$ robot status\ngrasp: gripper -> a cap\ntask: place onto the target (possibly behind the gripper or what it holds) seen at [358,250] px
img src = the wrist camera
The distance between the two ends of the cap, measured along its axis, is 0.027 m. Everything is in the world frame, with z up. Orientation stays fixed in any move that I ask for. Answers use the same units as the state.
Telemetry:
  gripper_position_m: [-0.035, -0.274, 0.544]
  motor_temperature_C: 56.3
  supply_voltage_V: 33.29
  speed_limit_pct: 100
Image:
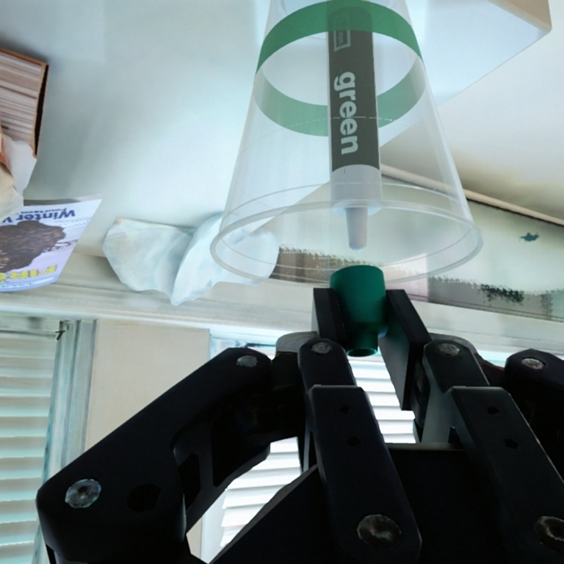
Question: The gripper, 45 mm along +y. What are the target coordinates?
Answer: [-0.035, -0.229, 0.544]

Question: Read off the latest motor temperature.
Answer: 56.3 C
